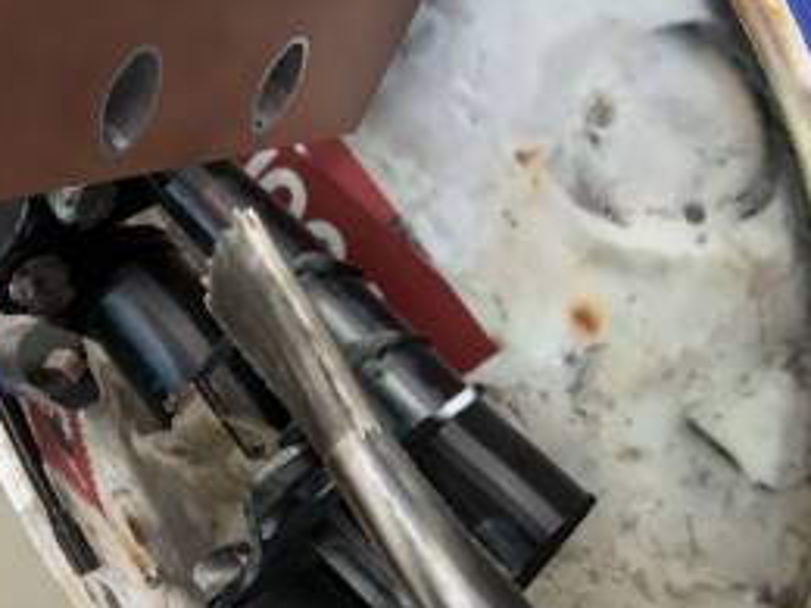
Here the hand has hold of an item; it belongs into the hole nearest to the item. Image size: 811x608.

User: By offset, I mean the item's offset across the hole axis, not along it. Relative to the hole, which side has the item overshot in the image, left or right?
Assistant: Left

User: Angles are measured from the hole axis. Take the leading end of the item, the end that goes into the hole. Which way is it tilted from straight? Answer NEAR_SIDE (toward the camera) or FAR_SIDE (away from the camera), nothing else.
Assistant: FAR_SIDE

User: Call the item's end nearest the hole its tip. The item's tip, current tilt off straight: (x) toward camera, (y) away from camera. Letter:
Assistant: y

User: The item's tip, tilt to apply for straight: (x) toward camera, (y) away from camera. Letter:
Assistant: x

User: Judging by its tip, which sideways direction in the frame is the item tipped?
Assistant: Right

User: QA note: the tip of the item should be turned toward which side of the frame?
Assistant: Left
